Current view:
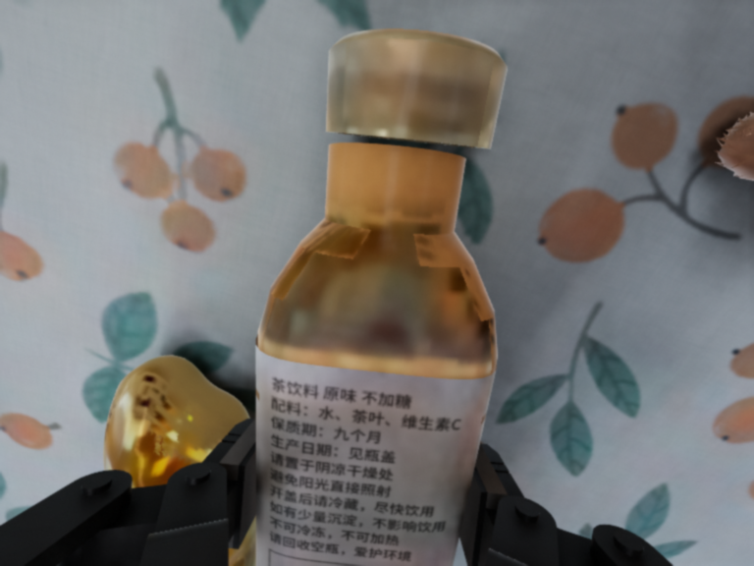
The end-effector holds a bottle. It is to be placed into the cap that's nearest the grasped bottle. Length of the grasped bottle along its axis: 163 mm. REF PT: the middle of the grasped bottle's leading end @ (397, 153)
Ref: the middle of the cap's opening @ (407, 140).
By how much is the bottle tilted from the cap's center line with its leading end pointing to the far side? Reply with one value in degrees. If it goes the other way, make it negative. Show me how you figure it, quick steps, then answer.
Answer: Leading end at (397, 153)
50 mm back along its center line: (377, 330)
If it were straight, that would be at (378, 322)
The difference has a component of 9.1 px to the near side
At about 1.63 px/mm, that's 9.1 / 1.63 = 5.6 mm
Its rear end leans asin(5.6 / 50) = 6° that way, so its leading end points to the far side
=> 6
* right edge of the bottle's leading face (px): (464, 160)
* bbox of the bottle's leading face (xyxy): [329, 142, 466, 161]
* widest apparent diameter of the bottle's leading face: 138 px
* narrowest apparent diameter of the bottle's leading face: 13 px
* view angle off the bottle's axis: 85°
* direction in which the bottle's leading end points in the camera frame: [0.10, -0.96, -0.28]
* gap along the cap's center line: 3.3 mm
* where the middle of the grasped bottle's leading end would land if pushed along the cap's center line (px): (398, 139)
